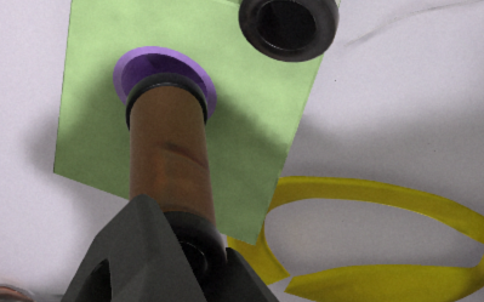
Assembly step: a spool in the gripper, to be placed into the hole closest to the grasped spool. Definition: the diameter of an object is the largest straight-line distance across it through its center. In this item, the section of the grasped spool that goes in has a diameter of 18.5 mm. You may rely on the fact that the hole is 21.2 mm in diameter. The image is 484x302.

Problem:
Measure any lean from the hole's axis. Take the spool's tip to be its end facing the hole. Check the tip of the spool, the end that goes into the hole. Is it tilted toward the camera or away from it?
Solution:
Away from it
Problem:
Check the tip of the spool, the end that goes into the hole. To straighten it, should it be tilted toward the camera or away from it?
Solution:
Toward the camera
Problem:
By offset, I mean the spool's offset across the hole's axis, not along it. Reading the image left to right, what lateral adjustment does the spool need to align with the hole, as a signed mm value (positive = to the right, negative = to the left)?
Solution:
-2 mm
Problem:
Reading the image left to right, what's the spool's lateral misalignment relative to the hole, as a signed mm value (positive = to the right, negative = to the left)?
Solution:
+2 mm
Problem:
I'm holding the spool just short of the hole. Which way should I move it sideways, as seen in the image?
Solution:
Left.
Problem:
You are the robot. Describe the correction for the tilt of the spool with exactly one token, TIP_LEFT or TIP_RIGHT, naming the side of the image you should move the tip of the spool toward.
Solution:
TIP_RIGHT
